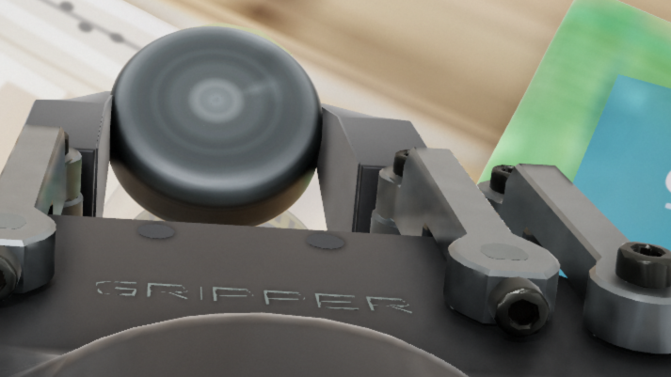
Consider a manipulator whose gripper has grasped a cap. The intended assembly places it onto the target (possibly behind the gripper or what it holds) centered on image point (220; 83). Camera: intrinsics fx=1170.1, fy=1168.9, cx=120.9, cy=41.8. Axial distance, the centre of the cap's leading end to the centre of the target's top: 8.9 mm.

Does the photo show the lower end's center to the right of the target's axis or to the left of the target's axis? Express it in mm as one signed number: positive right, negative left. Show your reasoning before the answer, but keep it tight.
Lower end at (211, 141), target at (220, 83)
Gap along the axis ≈ 8.9 mm
Pushed straight on, it lands at (211, 167)
Its miss has a component of 7.4 px left
Scale that way ≈ 4.89 px/mm
Offset = 7.4 / 4.89 = 1.5 mm
=> -1.5

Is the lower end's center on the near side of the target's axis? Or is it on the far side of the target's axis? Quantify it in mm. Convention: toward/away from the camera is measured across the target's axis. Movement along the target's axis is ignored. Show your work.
Lower end at (211, 141), target at (220, 83)
Gap along the axis ≈ 8.9 mm
Pushed straight on, it lands at (211, 167)
Its miss has a component of 84.1 px to the near side
Scale that way ≈ 3.86 px/mm
Offset = 84.1 / 3.86 = 21.8 mm
=> near side, 21.8 mm

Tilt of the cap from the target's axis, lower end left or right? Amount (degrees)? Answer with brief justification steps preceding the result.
Lower end at (211, 141)
10 mm back along its center line: (215, 110)
If it were straight, that would be at (212, 108)
The difference has a component of 3.0 px right
At about 5.37 px/mm, that's 3.0 / 5.37 = 0.6 mm
Its rear end leans asin(0.6 / 10) = 3° that way, so its lower end points left
=> left, 3°

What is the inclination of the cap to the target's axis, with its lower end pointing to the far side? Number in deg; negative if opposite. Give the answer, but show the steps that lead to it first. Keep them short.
If it were straight, the cap would be seen about 37° from end-on
It's seen about 34° from end-on
Its rear end leans 37 - 34 = 3° to the near side, so its lower end points to the far side
=> 3
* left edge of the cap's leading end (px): (106, 135)
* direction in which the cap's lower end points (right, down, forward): [0.00, 0.63, 0.78]
